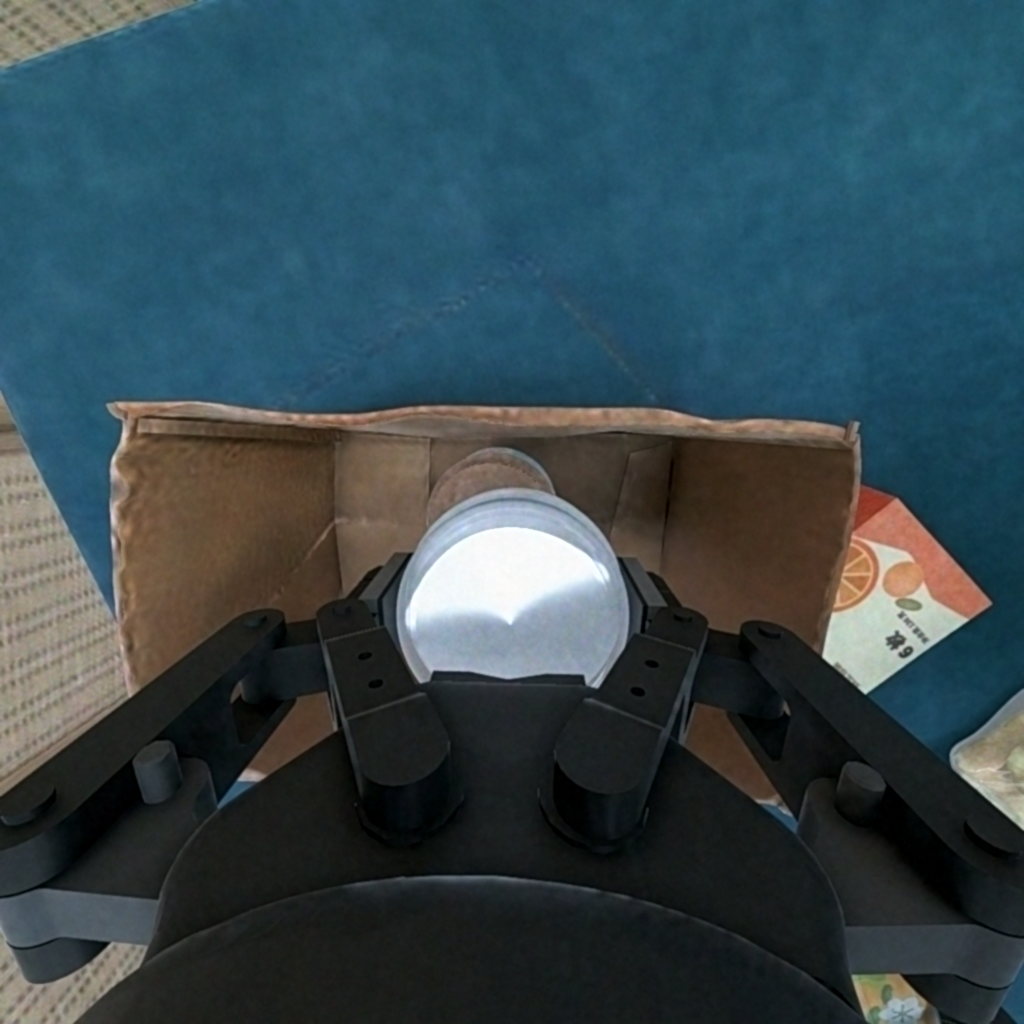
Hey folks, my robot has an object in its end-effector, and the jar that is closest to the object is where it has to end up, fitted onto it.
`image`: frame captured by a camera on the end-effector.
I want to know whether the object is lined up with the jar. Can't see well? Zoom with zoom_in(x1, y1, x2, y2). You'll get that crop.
zoom_in(350, 380, 710, 740)
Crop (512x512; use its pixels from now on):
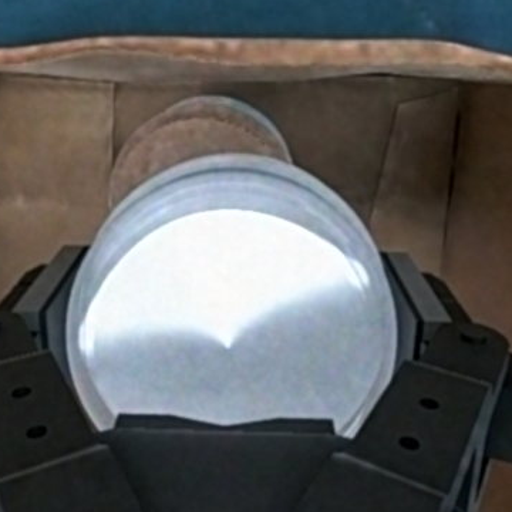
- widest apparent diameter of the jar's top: 181 px
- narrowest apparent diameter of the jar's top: 173 px
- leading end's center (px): (234, 295)
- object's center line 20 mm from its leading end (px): (231, 319)
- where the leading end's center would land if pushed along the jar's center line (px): (239, 231)

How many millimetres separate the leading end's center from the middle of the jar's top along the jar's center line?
Unclear when looking along the axis: about 46 to 68 mm. A side view would help.
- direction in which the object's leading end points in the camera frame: [0.03, -0.09, 0.99]

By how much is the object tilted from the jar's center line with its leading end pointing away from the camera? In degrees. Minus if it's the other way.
7

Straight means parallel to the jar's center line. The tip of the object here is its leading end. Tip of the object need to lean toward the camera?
Yes

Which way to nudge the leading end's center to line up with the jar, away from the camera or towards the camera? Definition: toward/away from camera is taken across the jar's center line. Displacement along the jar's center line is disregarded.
towards
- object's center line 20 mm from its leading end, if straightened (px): (231, 329)
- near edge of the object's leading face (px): (263, 156)
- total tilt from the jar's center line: 7°
